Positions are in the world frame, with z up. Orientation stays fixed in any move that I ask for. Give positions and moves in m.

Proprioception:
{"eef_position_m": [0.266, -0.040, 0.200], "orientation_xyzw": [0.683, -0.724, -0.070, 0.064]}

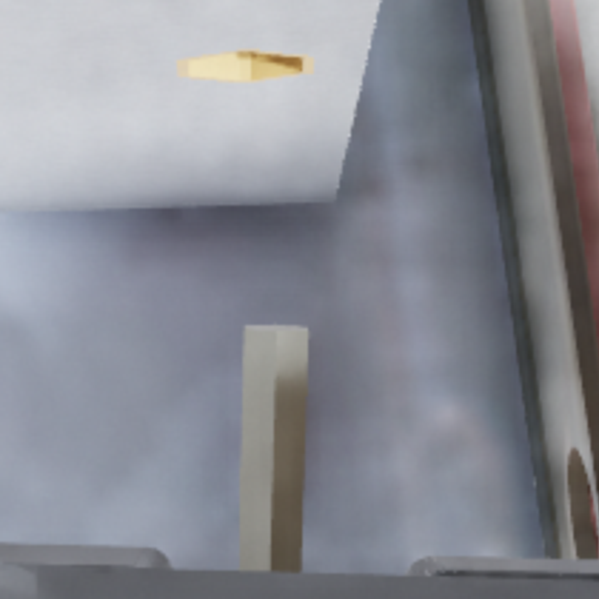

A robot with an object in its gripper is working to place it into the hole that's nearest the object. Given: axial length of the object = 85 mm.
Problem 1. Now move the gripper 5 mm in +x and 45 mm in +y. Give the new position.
[0.271, 0.005, 0.200]
